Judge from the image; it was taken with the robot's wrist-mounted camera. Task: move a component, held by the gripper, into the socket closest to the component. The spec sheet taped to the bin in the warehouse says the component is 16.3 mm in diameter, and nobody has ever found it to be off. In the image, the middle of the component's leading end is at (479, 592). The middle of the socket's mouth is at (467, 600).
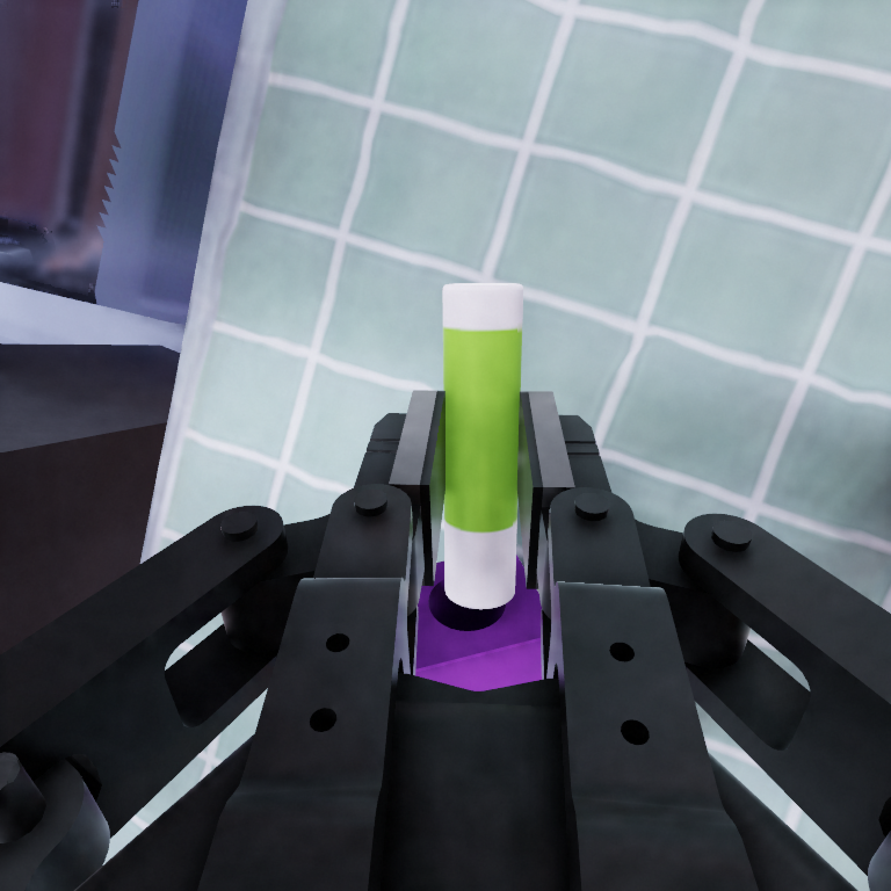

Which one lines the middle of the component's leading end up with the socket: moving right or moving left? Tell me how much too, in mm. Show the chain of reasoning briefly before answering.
Leading end at (479, 592), socket at (467, 600)
Gap along the axis ≈ 3.3 mm
Pushed straight in, it lands at (479, 602)
Its miss has a component of 12.6 px right
Scale that way ≈ 4.23 px/mm
Offset = 12.6 / 4.23 = 3.0 mm
=> Left, 3.0 mm

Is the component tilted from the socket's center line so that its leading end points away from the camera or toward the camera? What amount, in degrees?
Toward, 16°

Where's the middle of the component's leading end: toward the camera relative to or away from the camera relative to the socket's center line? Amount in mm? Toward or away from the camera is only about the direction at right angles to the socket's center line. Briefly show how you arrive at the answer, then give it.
Leading end at (479, 592), socket at (467, 600)
Gap along the axis ≈ 3.3 mm
Pushed straight in, it lands at (479, 602)
Its miss has a component of 1.4 px toward the camera
Scale that way ≈ 3.13 px/mm
Offset = 1.4 / 3.13 = 0.4 mm
=> Toward, 0.4 mm
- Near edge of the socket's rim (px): (466, 631)
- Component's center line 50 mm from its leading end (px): (482, 380)
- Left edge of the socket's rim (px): (428, 600)
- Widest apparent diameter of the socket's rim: 77 px
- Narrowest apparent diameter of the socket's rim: 57 px
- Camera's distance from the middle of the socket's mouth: 15.3 cm
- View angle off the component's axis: 61°
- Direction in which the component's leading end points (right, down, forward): [0.01, 0.96, 0.28]
